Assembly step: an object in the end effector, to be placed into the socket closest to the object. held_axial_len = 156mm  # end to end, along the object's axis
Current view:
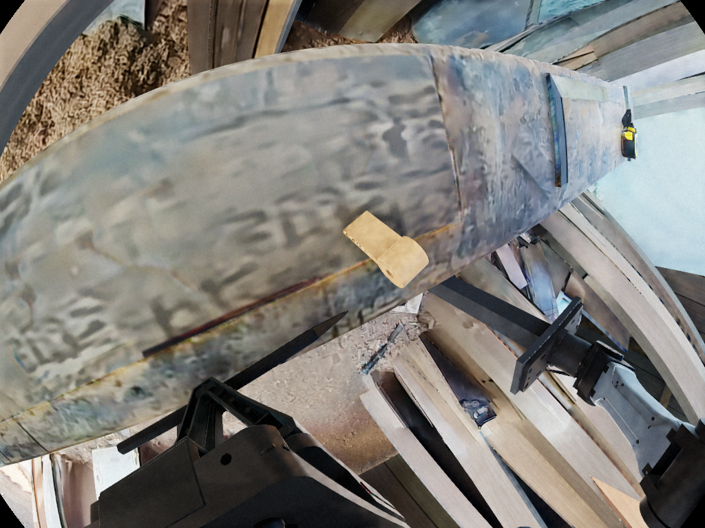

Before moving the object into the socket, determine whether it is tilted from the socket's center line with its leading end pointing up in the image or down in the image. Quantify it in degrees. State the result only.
down, 8°

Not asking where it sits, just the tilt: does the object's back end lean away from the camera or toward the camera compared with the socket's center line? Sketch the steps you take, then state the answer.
If it were straight, the object would be seen about 87° from end-on
It's seen about 79° from end-on
Its back end leans 87 - 79 = 8° toward the camera, so its leading end points away from the camera
So: toward

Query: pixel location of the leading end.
[348, 310]

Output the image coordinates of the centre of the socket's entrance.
[389, 274]

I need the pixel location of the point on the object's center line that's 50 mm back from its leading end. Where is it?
[264, 364]

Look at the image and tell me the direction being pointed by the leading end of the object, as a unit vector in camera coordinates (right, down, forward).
[0.81, -0.51, 0.29]

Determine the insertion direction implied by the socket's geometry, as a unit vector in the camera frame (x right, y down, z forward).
[0.74, -0.65, 0.17]

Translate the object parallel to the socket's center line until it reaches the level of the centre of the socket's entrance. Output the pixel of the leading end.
[389, 273]

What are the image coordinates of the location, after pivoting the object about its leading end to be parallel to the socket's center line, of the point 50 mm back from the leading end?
[275, 374]
